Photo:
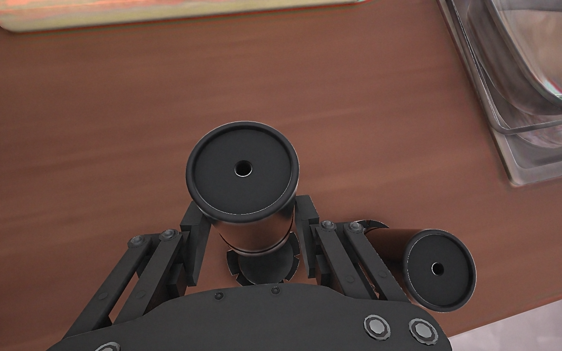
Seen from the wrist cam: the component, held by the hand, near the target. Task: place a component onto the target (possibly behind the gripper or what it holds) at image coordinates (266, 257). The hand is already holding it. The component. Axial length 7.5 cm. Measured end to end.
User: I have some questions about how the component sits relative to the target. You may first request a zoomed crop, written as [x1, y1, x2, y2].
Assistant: [130, 120, 350, 340]
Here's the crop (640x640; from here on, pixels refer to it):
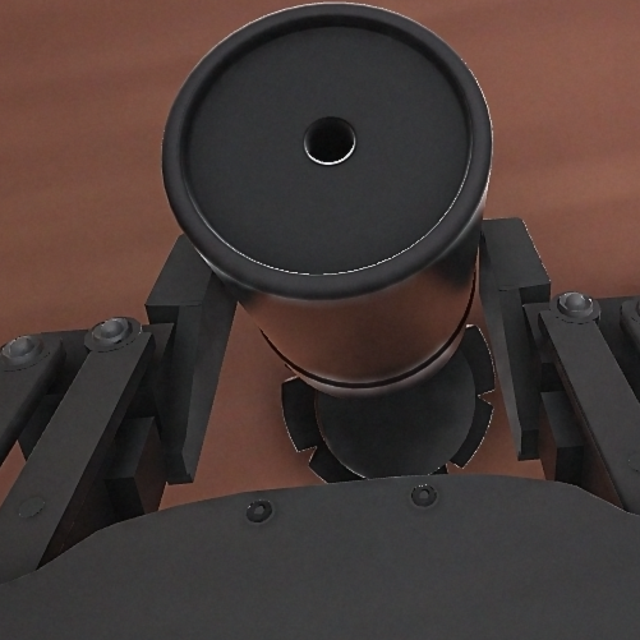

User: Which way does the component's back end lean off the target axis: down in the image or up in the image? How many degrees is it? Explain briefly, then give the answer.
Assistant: Leading end at (369, 295)
50 mm back along its center line: (347, 209)
If it were straight, that would be at (374, 283)
The difference has a component of 74.4 px up in the image
At about 6.75 px/mm, that's 74.4 / 6.75 = 11.0 mm
Its back end leans asin(11.0 / 50) = 13° that way, so its leading end points down in the image
Final answer: Up, 13°

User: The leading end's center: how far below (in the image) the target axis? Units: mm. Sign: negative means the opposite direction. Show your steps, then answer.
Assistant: Leading end at (369, 295), target at (397, 398)
Gap along the axis ≈ 9.7 mm
Pushed straight on, it lands at (368, 297)
Its miss has a component of 101.2 px up in the image
Scale that way ≈ 4.62 px/mm
Offset = 101.2 / 4.62 = 21.9 mm
Final answer: -21.9

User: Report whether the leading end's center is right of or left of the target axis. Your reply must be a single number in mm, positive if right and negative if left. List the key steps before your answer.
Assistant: Leading end at (369, 295), target at (397, 398)
Gap along the axis ≈ 9.7 mm
Pushed straight on, it lands at (368, 297)
Its miss has a component of 30.1 px left
Scale that way ≈ 4.49 px/mm
Offset = 30.1 / 4.49 = 6.7 mm
Final answer: -6.7

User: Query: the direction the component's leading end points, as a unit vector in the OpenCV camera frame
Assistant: [-0.02, 0.43, 0.90]
